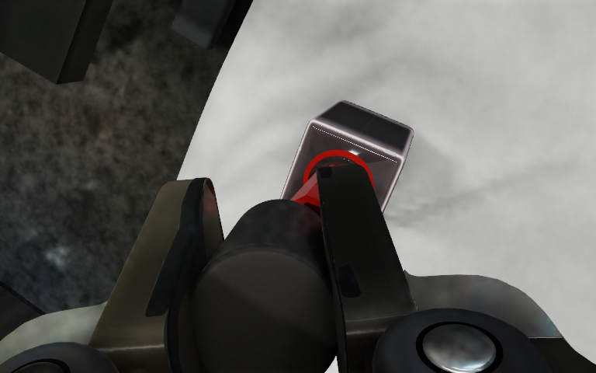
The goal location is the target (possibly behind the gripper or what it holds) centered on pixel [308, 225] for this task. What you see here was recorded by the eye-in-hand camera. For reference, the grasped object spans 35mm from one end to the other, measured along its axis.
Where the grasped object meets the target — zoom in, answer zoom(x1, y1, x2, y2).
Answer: zoom(40, 63, 350, 373)
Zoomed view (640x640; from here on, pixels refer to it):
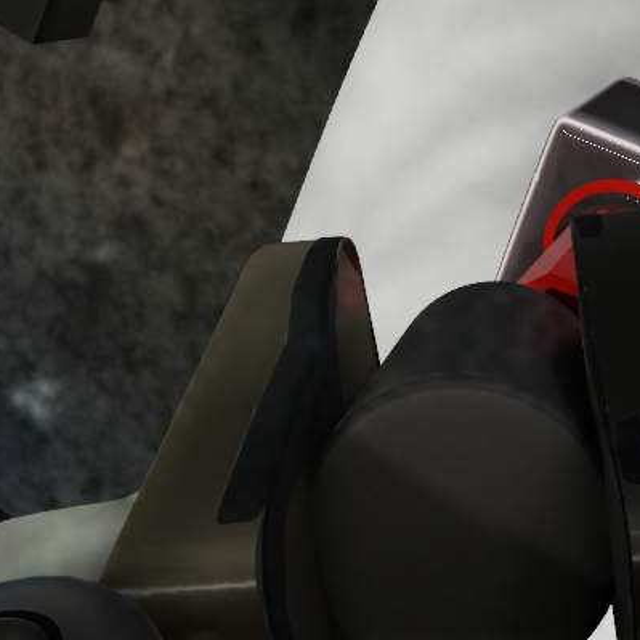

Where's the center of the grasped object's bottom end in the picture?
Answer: [496, 385]

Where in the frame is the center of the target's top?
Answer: [555, 335]

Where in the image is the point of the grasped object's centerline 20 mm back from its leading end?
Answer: [480, 457]

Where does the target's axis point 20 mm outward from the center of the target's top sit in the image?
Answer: [503, 413]

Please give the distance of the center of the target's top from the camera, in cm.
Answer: 11.8 cm

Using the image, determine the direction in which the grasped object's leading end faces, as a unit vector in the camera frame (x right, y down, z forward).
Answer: [0.02, -0.12, 0.99]

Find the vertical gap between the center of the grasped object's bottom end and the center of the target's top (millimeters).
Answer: 22.8

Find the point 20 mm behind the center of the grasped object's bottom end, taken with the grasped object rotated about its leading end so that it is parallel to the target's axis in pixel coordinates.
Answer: [415, 498]

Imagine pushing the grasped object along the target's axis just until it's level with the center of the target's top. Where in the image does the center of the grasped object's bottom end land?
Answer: [557, 300]

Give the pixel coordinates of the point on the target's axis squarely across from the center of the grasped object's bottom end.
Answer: [494, 427]

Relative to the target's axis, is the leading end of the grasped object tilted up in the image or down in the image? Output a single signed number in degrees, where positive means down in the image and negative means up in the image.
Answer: 9

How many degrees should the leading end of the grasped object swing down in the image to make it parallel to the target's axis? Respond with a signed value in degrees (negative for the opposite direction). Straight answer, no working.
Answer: -9

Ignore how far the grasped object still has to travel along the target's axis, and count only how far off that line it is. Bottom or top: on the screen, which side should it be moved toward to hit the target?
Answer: bottom

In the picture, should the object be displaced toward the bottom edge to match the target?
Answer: Yes

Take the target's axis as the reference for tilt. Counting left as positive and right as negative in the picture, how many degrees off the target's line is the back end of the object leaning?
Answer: -12°

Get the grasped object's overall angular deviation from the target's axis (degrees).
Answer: 15

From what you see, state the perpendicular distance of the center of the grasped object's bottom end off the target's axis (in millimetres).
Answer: 3.6
